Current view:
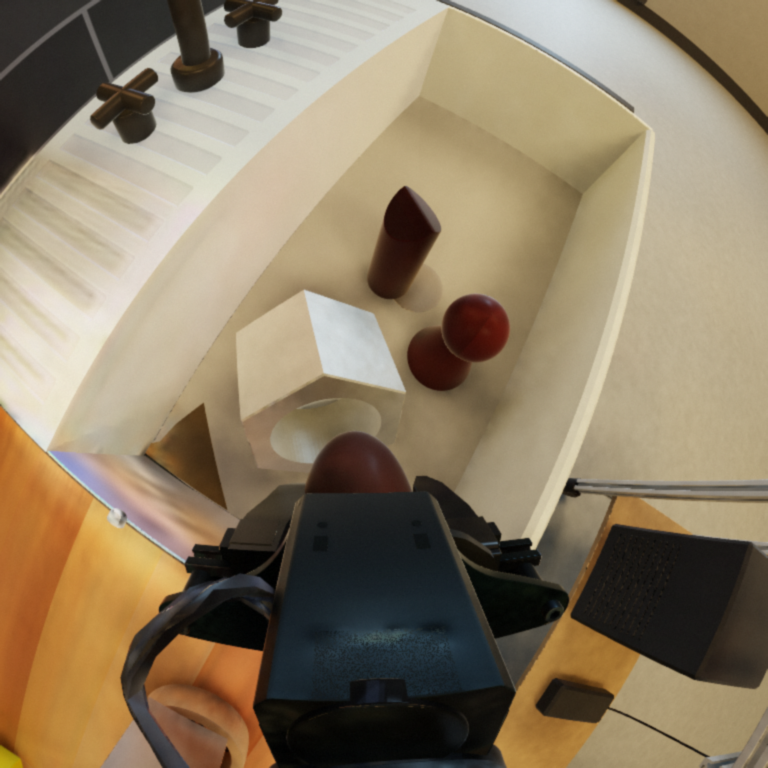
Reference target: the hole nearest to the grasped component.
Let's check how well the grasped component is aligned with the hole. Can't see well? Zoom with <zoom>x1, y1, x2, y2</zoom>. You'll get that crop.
<zoom>190, 240, 500, 550</zoom>
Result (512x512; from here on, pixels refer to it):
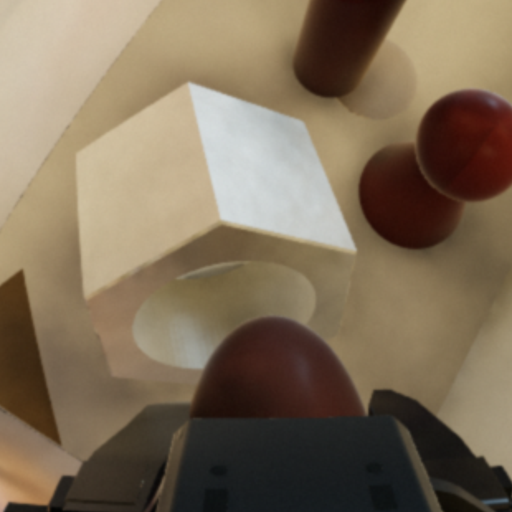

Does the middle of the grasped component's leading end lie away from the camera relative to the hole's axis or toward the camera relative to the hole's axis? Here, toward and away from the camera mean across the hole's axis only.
toward

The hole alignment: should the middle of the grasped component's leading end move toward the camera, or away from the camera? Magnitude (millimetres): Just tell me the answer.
away, 7.0 mm

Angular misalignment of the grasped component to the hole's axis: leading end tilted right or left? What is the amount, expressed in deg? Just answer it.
right, 10.1°

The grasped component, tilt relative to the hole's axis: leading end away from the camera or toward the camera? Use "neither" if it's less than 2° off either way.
toward

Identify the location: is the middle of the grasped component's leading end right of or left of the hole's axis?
right

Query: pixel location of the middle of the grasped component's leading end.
(267, 319)

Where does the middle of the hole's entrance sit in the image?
(225, 320)

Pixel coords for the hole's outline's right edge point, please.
(315, 297)

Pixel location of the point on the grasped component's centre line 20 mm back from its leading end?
(274, 405)

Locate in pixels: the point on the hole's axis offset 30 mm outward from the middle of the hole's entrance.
(254, 434)

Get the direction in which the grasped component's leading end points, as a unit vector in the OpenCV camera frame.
[-0.11, -0.87, 0.48]

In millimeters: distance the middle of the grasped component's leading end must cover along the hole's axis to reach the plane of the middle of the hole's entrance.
6.9 mm

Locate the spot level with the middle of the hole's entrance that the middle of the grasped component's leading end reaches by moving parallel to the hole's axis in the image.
(260, 294)

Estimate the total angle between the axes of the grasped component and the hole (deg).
13.8°
